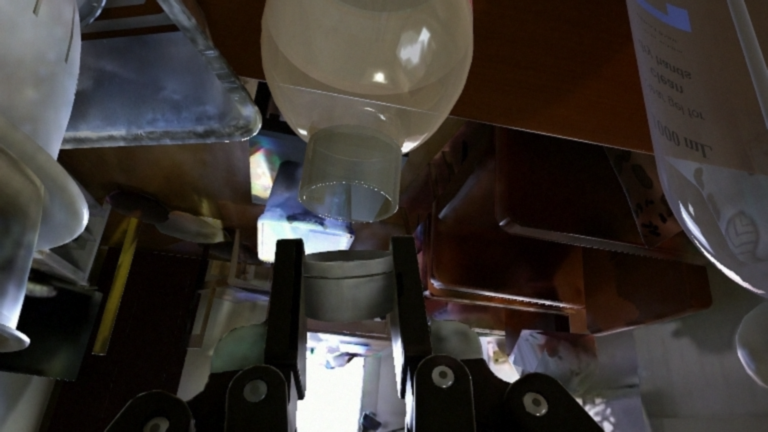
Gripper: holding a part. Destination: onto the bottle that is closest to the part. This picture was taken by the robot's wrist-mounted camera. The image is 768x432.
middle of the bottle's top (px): [348, 203]
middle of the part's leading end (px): [346, 255]
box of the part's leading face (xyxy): [297, 249, 395, 262]
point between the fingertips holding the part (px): [347, 256]
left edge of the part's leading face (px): [297, 257]
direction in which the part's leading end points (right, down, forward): [-0.04, -1.00, -0.05]
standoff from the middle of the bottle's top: 10.4 mm
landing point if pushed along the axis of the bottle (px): [350, 220]

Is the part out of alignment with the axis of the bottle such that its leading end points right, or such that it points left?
left

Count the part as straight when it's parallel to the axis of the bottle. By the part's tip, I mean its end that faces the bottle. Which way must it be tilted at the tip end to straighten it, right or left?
right

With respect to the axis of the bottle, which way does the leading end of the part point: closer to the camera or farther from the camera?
closer

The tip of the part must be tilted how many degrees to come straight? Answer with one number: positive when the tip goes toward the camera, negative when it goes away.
-26°

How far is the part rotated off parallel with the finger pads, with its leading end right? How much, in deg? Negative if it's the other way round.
-1

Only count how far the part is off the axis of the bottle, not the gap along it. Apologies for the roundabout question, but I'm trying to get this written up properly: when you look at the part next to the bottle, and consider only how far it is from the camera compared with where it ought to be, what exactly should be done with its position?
Move it closer to the camera

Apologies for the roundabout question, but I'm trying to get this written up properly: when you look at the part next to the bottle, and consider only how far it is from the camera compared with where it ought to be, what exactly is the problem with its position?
It's too far from the camera
